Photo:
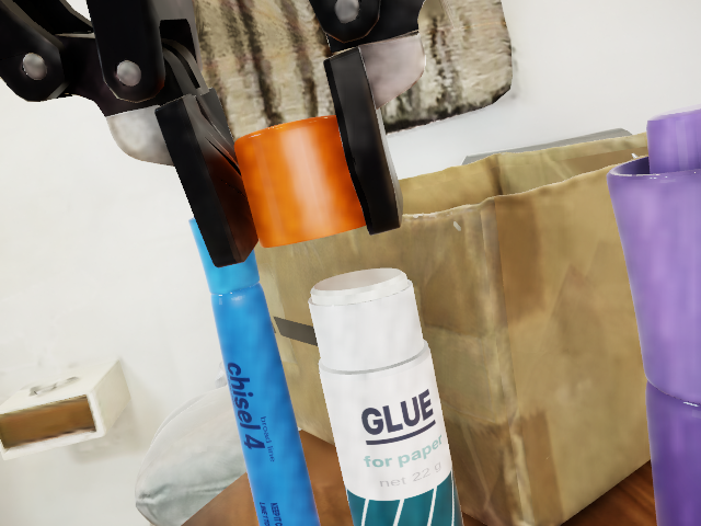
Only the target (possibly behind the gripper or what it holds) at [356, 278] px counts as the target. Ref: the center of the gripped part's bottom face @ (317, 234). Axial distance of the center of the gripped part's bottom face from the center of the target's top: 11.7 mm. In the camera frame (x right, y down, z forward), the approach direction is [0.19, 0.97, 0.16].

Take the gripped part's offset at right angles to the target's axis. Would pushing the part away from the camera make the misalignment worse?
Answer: Yes
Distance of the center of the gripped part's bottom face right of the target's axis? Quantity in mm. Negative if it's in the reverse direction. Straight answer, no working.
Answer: -7
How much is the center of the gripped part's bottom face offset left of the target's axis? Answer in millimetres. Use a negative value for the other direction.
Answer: 7
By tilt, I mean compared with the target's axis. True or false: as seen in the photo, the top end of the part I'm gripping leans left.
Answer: True
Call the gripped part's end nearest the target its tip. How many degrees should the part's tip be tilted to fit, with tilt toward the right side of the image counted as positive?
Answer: -2°
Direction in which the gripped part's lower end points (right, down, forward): [0.22, 0.97, 0.13]
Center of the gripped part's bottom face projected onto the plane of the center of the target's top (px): (327, 281)
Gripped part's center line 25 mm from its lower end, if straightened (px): (295, 127)
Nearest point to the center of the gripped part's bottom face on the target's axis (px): (346, 229)
